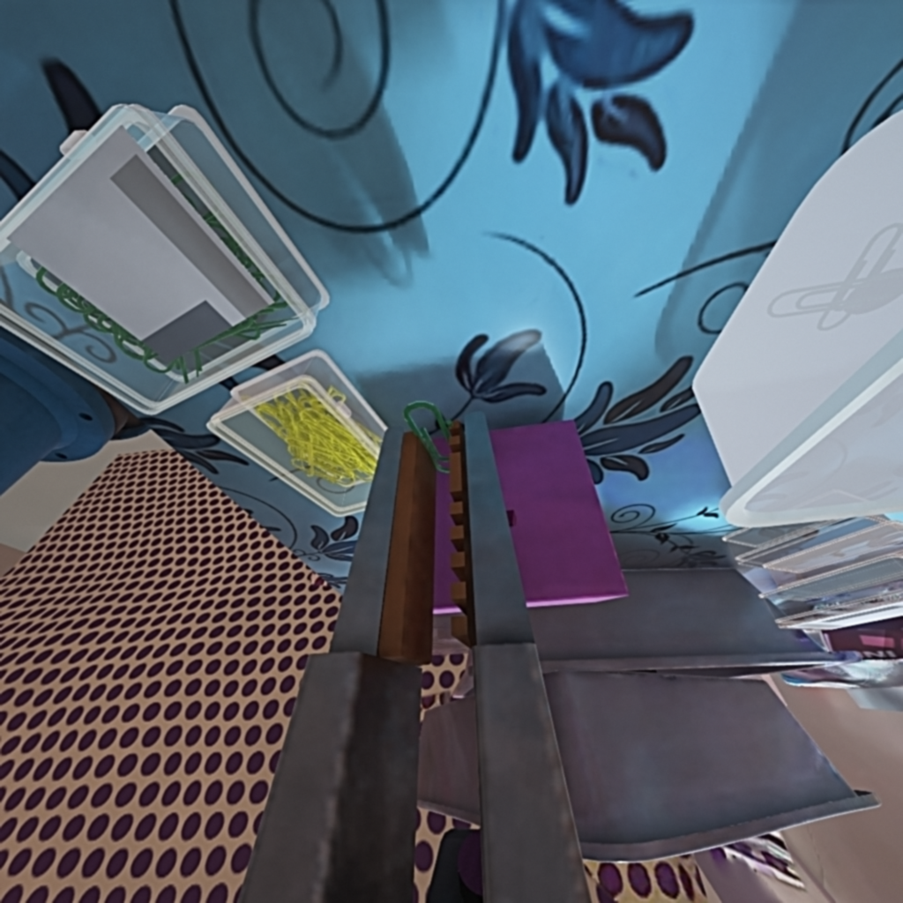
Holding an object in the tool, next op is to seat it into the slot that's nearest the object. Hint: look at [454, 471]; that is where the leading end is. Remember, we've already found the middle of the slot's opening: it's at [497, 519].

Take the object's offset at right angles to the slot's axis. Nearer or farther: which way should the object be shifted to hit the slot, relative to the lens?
Nearer
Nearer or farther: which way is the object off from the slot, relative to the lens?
Farther
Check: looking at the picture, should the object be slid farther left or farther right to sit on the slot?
Farther right
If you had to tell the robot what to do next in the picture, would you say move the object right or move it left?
I'd say move it right.
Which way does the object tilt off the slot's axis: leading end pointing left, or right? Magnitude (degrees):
Right, 3°
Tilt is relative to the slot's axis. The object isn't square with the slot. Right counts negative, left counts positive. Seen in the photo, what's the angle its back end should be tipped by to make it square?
-3°
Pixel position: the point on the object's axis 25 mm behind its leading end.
[426, 416]
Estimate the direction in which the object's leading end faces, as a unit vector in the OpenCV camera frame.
[0.21, 0.46, 0.86]
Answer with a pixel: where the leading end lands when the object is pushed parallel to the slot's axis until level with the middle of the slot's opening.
[468, 510]
